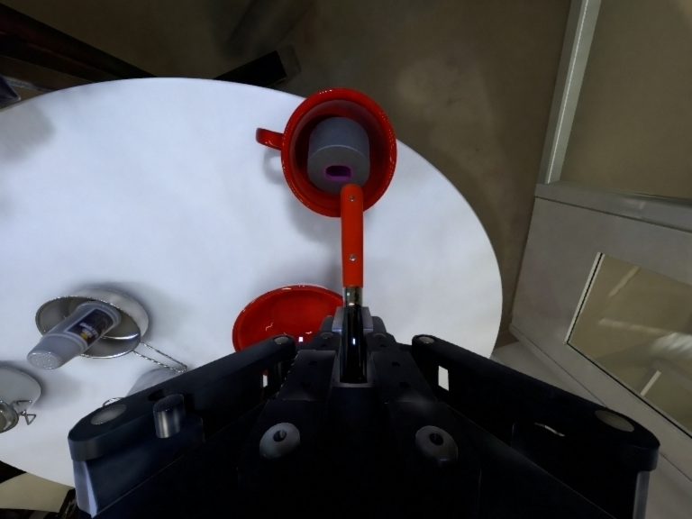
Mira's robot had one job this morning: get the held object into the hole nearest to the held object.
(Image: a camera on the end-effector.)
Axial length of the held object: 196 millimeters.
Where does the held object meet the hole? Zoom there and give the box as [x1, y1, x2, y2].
[280, 140, 400, 260]
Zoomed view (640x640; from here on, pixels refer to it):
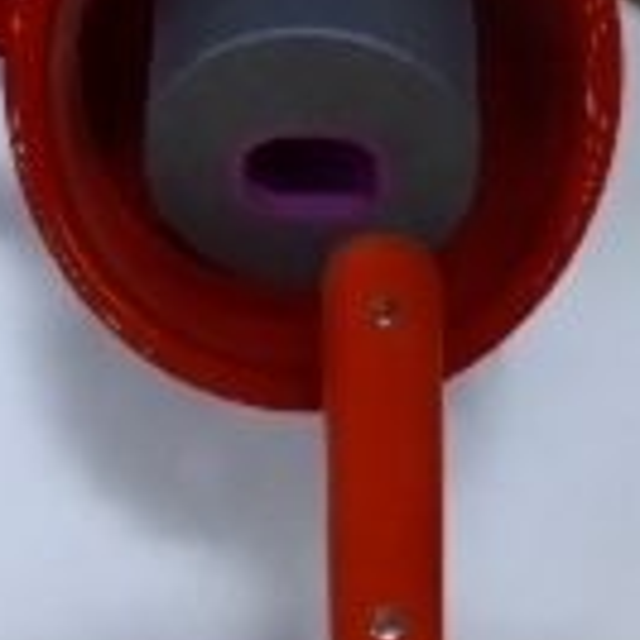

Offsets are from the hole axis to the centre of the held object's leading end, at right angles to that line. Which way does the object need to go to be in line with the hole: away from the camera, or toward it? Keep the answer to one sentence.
It needs to go toward the camera.

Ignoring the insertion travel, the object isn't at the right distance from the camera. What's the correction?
Bring it closer to the camera.

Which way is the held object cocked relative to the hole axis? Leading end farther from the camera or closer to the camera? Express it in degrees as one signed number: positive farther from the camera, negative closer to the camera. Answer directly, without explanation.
0

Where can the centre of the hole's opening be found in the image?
(311, 178)

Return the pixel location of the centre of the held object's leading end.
(380, 244)

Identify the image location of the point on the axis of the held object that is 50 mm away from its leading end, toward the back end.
(384, 524)

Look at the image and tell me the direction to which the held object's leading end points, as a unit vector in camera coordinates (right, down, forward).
[0.00, -0.91, 0.42]

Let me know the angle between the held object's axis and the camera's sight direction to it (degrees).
47°

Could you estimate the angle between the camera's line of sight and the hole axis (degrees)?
44°

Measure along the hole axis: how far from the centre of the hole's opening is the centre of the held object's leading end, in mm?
11.9 mm

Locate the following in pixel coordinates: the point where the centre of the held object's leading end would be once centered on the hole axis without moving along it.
(309, 236)

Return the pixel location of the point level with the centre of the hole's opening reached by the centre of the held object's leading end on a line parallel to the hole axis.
(381, 187)

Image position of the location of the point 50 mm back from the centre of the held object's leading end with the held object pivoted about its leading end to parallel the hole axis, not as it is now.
(380, 525)
